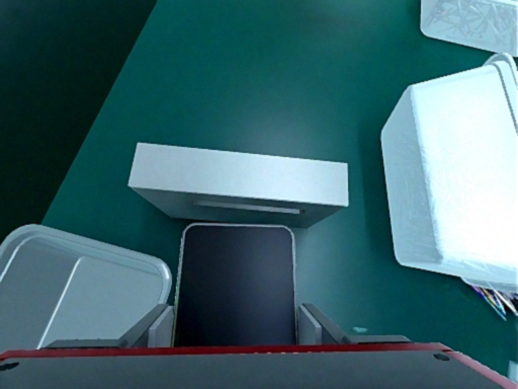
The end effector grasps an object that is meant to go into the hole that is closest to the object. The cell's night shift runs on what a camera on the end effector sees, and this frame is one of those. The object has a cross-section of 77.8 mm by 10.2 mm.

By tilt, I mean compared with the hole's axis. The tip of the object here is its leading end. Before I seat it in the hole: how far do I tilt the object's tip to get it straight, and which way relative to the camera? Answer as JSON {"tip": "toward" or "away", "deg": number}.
{"tip": "toward", "deg": 4}
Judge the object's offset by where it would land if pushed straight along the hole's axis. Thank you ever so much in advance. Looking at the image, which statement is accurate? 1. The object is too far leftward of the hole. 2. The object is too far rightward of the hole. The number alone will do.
1
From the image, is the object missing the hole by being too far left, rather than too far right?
Yes
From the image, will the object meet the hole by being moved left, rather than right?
No
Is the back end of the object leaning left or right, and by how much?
Right, 4°
